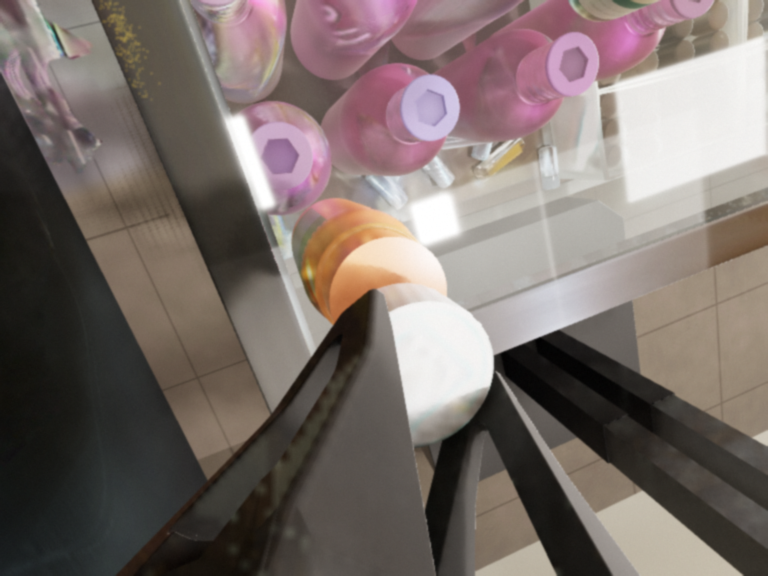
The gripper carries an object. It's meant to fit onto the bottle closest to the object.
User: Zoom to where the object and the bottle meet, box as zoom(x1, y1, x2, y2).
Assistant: zoom(290, 210, 570, 490)
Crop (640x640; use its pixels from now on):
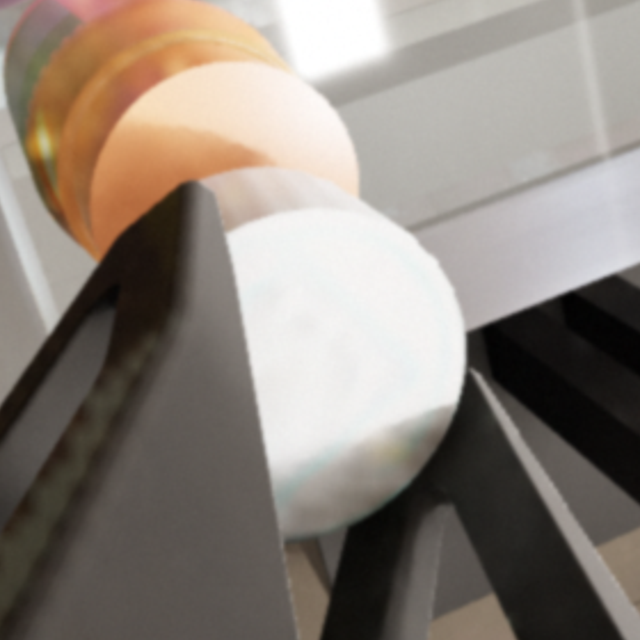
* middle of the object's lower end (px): [250, 319]
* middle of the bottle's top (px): [228, 200]
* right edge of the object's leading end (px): [398, 304]
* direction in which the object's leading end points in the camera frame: [-0.26, -0.25, 0.93]
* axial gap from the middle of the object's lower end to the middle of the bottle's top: 13.4 mm
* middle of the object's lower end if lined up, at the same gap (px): [256, 228]
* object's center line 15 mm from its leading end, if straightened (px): [287, 367]
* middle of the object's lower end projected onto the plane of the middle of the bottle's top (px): [224, 284]

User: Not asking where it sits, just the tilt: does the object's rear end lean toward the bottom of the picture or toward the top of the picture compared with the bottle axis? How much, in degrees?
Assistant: 0°

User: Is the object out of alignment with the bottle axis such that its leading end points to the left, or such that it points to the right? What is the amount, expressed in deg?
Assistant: left, 1°

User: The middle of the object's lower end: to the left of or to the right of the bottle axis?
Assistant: left

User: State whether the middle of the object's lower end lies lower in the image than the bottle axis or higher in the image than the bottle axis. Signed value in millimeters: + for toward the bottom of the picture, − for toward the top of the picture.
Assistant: 12.5
